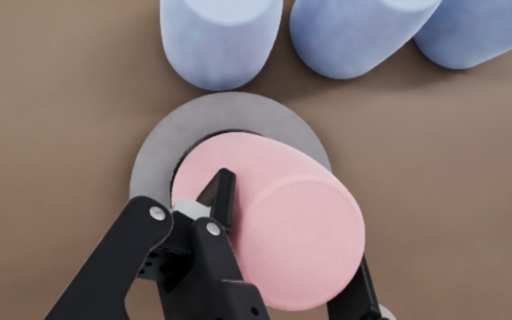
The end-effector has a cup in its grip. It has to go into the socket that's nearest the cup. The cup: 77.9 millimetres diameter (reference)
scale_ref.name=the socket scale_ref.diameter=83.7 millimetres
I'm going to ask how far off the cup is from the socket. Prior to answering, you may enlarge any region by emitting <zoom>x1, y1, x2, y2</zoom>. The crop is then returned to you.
<zoom>80, 50, 350, 320</zoom>
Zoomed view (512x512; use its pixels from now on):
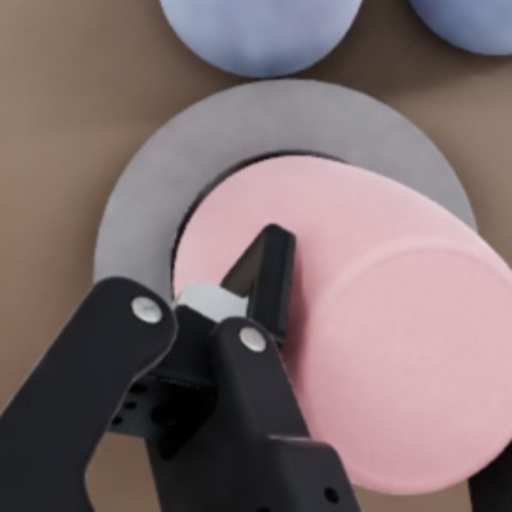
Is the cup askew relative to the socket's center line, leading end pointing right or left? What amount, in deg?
Left, 9 degrees
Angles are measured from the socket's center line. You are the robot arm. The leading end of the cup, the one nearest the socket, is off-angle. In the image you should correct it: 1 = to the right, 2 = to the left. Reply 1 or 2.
1
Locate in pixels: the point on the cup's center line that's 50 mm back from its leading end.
(343, 309)
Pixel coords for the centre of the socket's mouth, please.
(294, 273)
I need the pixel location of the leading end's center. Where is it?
(296, 277)
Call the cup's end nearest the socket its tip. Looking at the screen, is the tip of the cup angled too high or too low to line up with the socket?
Too high
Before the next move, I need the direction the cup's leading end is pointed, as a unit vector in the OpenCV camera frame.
[-0.29, -0.09, 0.95]
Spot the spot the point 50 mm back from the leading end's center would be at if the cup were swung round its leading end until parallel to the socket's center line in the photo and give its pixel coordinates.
(314, 288)
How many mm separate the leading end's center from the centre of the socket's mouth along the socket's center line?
Hard to tell from nearly end-on: probably 0 to 24 mm. A look from the side would settle it.
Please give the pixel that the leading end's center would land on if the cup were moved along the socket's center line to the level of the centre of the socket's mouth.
(292, 274)
